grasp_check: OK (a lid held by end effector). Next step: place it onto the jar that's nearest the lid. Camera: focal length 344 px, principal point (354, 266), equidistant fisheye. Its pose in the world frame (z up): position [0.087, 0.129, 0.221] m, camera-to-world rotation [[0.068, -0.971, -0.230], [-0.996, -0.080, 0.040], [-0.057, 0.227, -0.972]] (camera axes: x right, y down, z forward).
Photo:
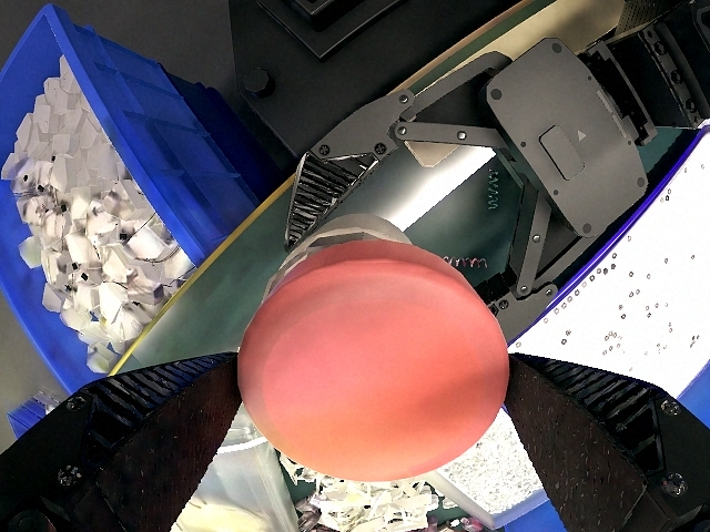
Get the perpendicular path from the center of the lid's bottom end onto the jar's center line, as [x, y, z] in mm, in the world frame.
[-0.1, 8.9, 0.0]

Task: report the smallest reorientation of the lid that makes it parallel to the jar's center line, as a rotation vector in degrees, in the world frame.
[-1, 3, 0]

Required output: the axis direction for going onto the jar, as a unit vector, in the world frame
[0.00, 0.00, -1.00]

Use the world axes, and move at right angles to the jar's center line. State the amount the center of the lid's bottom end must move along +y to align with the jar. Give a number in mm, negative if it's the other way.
8.9

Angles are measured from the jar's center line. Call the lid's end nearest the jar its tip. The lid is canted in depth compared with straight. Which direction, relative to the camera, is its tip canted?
Toward the camera

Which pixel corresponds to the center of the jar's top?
(349, 337)

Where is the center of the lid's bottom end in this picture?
(373, 352)

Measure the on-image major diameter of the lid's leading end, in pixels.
225 px

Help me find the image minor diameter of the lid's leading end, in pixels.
195 px

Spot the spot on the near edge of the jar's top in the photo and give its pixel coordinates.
(357, 241)

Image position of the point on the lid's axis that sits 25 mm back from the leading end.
(373, 397)

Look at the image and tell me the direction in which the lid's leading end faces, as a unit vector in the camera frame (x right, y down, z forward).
[0.05, -0.28, 0.96]

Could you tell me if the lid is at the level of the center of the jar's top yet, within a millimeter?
no

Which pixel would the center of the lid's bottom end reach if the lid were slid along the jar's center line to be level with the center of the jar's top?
(373, 339)
